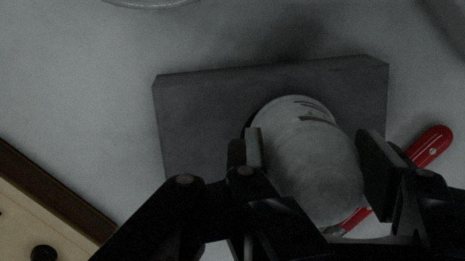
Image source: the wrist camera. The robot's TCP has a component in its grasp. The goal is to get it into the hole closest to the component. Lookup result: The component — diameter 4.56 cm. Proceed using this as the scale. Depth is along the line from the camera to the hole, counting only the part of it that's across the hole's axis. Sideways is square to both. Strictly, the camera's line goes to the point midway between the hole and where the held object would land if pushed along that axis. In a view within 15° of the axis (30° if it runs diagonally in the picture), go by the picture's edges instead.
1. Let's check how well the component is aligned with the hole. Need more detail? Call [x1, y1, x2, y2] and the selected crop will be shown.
[160, 0, 400, 240]
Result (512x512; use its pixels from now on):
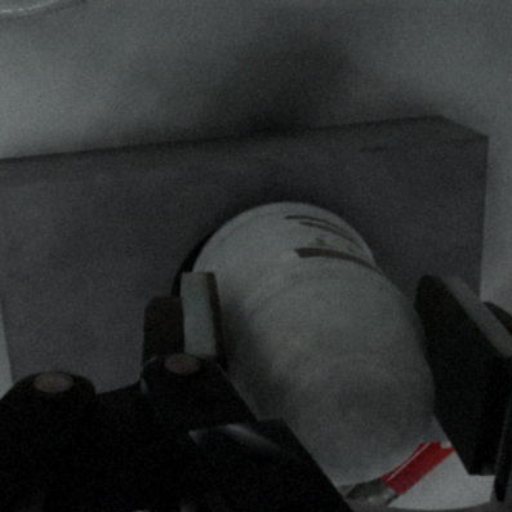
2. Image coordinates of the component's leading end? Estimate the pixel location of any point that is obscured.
(283, 295)
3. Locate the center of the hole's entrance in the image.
(266, 306)
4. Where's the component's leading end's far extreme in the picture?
(325, 372)
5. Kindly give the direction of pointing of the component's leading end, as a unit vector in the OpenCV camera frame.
[-0.01, -0.25, 0.97]
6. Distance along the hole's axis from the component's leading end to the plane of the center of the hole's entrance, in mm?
4.4 mm
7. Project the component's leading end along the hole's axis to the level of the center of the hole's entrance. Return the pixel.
(279, 288)
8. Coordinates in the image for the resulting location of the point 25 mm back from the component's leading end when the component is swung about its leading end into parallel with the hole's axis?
(308, 338)
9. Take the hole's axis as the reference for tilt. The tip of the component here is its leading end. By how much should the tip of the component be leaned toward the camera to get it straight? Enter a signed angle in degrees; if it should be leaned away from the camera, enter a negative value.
7°
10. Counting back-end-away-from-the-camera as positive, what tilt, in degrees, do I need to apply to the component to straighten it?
7 degrees
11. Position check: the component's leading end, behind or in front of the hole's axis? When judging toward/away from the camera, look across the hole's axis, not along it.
In front
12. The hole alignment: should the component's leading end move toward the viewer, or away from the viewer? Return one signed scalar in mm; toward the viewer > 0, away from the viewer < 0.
-2.7
